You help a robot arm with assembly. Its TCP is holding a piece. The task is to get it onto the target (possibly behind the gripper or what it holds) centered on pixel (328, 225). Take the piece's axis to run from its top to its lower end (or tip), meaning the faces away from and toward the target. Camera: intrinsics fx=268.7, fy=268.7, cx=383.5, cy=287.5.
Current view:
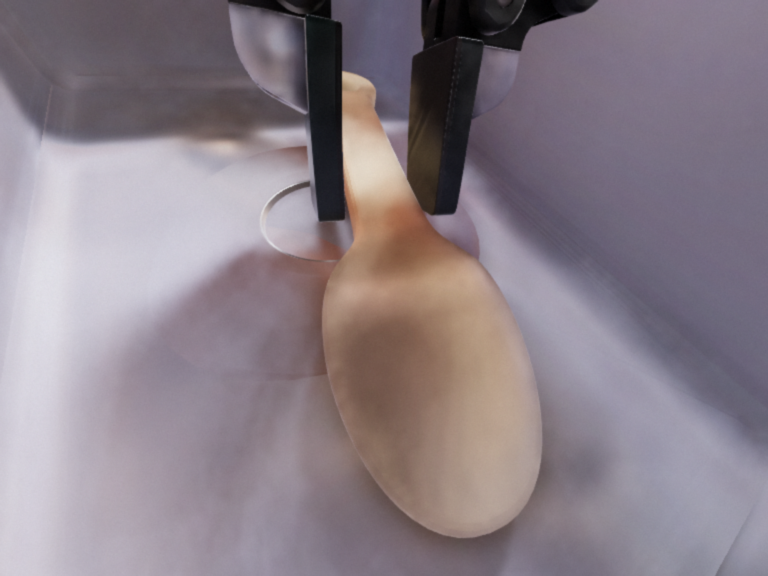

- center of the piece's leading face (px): (381, 203)
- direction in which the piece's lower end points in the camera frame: [-0.15, 0.56, 0.81]
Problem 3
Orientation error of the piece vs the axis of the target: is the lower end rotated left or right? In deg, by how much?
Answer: 0.2° right
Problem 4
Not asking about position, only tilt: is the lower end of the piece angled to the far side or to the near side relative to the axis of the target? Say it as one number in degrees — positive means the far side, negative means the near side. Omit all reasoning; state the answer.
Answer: 0.3
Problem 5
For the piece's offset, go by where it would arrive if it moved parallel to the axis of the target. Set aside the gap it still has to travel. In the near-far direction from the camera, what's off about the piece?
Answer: It's too far from the camera.
